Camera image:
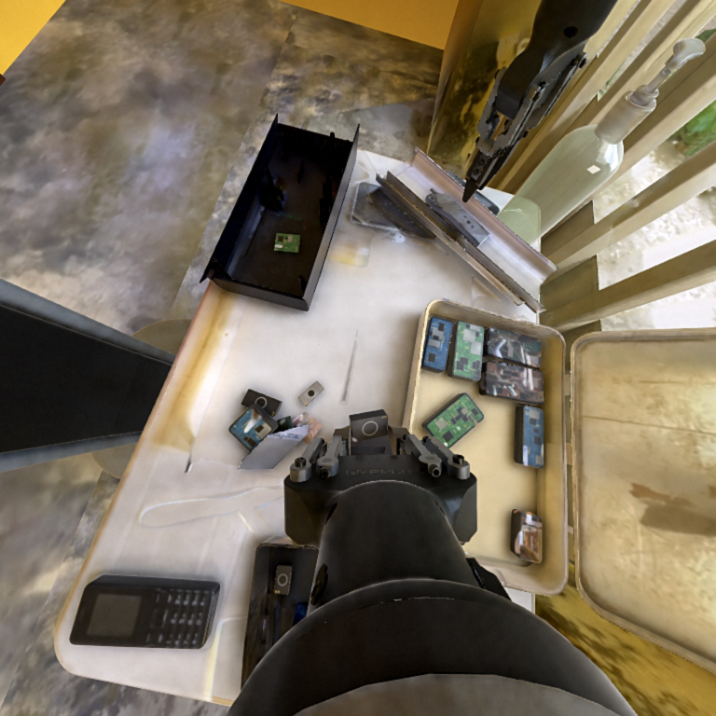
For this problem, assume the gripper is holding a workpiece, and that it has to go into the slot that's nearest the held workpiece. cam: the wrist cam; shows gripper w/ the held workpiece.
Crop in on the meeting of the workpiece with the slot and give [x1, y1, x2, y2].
[310, 390, 410, 490]
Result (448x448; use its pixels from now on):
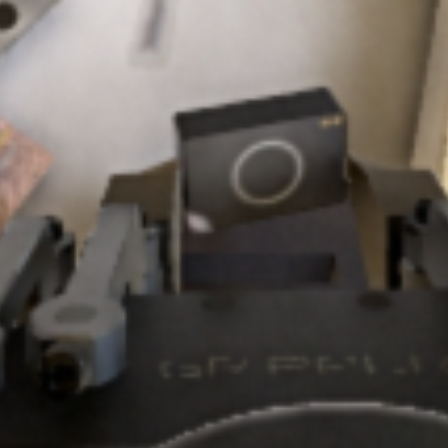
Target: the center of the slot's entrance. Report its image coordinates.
[257, 268]
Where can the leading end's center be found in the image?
[262, 204]
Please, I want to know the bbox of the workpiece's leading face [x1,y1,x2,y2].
[177, 175, 347, 235]
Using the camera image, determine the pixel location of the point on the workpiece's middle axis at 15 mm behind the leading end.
[260, 146]
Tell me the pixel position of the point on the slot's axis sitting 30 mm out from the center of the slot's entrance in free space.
[265, 145]
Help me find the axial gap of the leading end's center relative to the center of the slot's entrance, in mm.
16
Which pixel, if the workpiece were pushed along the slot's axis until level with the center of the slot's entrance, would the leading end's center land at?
[258, 268]
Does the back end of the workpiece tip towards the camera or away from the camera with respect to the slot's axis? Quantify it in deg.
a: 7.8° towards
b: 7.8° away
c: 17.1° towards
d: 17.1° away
a
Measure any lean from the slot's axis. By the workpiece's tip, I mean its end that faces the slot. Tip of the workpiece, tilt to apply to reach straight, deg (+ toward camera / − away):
7.8°
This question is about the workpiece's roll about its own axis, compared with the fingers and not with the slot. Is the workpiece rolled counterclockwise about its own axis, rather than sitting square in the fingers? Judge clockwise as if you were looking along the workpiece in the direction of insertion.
Yes
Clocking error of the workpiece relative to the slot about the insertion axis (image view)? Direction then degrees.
CCW 10.3 deg
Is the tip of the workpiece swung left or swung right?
It's swung right.
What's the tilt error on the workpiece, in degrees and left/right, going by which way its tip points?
4.9° right
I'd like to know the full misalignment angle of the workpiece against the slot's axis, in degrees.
9.1
